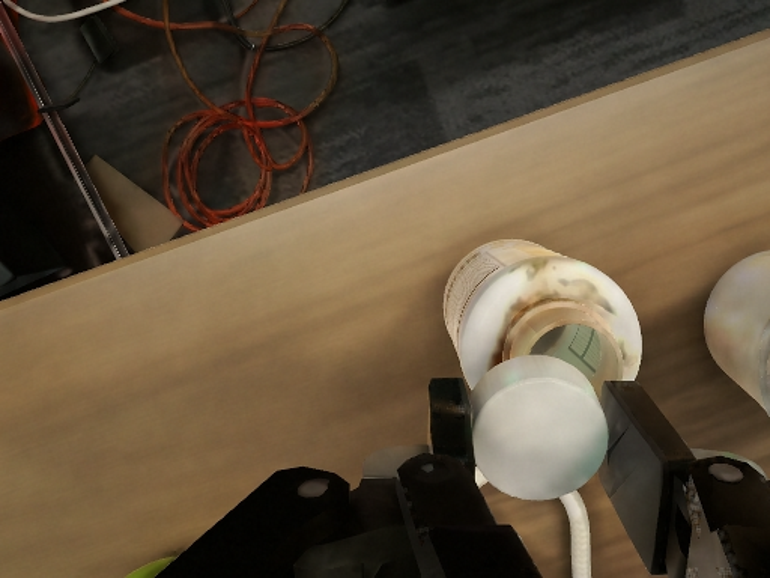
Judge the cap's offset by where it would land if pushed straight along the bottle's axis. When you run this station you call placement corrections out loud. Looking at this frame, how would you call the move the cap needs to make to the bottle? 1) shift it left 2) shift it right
2
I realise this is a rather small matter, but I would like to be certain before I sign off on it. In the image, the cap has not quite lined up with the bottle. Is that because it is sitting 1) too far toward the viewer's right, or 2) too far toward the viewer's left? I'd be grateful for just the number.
2
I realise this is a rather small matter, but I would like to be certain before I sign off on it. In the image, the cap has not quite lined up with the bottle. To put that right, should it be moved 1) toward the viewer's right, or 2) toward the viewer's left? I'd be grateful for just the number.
1
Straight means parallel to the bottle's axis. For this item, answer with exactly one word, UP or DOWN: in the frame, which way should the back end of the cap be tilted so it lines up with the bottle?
UP
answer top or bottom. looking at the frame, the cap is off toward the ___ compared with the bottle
bottom
